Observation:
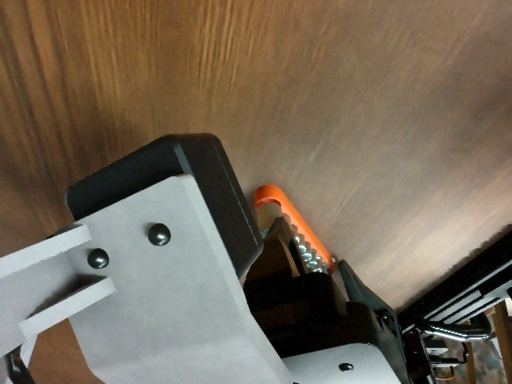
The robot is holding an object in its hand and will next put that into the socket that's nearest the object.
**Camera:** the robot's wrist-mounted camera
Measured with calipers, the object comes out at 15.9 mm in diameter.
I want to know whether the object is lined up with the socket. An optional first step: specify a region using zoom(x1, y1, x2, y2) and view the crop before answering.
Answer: zoom(210, 180, 310, 280)
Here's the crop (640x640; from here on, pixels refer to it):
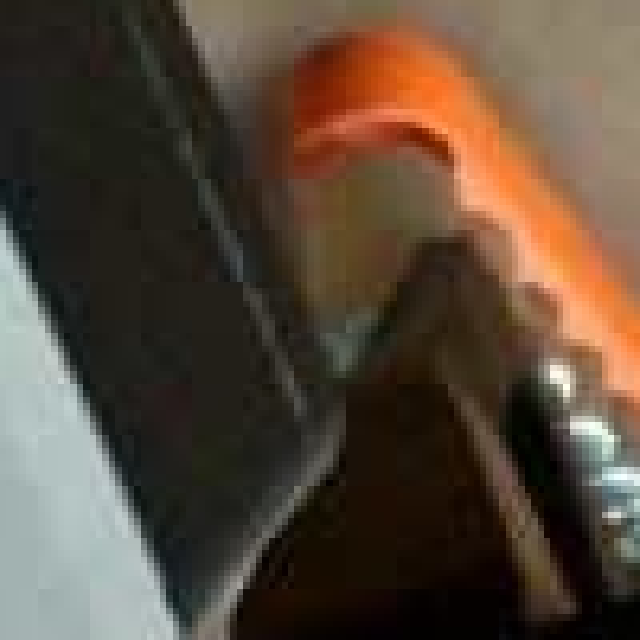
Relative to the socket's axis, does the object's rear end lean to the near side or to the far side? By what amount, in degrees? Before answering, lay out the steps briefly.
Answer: If it were straight, the object would be seen about 52° from end-on
It's seen about 49° from end-on
Its rear end leans 52 - 49 = 3° to the near side, so its leading end points to the far side
Answer: 3 degrees to the near side
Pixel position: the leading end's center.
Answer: (378, 191)
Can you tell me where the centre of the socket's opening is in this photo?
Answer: (376, 169)
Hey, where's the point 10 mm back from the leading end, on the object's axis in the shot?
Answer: (386, 269)
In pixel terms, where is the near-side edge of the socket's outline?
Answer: (371, 118)
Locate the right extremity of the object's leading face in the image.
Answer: (457, 183)
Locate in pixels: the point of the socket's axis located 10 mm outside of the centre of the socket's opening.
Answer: (383, 248)
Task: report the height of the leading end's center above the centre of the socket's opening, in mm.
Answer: 2.8
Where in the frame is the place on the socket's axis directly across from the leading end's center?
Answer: (378, 191)
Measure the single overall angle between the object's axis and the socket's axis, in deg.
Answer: 2
